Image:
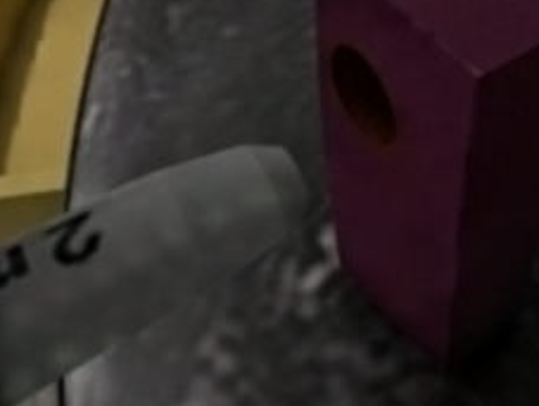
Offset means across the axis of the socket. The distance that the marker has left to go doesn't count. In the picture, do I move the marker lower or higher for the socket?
Move it higher in the picture.
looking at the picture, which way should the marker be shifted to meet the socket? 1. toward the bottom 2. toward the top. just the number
2
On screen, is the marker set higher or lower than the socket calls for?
lower
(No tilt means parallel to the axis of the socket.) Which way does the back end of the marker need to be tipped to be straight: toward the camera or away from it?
The back end needs to be tipped away from the camera.
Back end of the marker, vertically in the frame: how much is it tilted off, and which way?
5°, up
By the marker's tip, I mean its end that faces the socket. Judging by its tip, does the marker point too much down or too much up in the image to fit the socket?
down
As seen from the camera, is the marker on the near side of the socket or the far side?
near
